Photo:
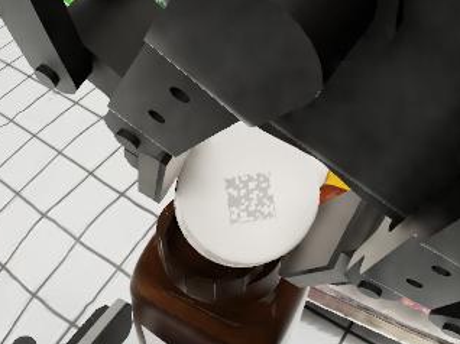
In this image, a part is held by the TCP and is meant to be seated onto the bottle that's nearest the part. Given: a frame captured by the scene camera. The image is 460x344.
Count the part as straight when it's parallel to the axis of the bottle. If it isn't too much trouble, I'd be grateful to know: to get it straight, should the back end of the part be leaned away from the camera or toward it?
Away

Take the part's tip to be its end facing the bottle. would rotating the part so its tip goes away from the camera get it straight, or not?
no

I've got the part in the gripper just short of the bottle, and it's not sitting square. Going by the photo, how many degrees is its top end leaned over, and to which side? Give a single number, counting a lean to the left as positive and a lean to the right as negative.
-7°

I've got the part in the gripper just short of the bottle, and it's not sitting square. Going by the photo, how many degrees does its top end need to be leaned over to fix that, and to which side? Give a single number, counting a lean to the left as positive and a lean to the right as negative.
7°

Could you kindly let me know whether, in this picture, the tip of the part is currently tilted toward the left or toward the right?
The tip is tilted toward the left.

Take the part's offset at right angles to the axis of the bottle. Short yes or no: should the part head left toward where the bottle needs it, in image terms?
Yes

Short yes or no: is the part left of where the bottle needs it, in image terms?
No

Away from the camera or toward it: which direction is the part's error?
Away from the camera.

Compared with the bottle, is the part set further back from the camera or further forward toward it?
Further back
